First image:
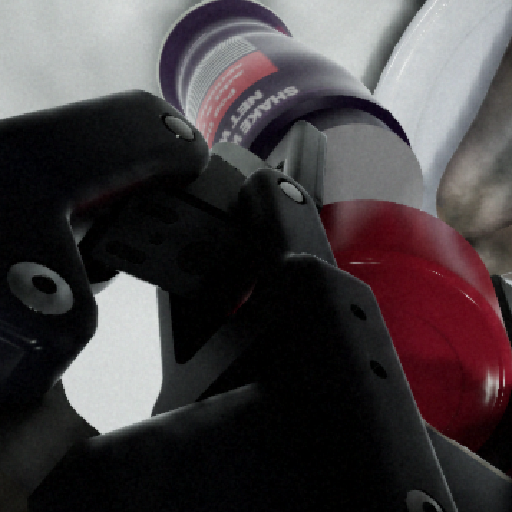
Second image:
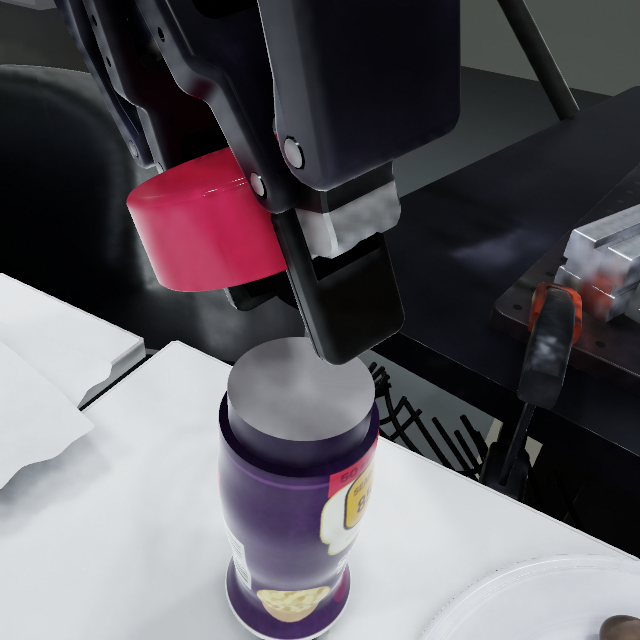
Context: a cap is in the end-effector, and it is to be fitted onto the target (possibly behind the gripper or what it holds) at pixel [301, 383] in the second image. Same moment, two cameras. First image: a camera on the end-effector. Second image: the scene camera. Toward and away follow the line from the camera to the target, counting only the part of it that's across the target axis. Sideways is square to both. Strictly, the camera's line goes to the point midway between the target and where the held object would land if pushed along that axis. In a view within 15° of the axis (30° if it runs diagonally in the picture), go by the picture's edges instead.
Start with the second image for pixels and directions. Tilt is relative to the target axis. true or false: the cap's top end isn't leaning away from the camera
false

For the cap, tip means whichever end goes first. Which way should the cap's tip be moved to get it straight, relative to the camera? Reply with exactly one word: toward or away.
away

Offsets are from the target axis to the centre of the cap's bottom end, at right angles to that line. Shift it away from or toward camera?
Toward

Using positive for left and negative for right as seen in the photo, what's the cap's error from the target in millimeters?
+12.8 mm

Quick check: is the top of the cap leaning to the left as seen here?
Yes.
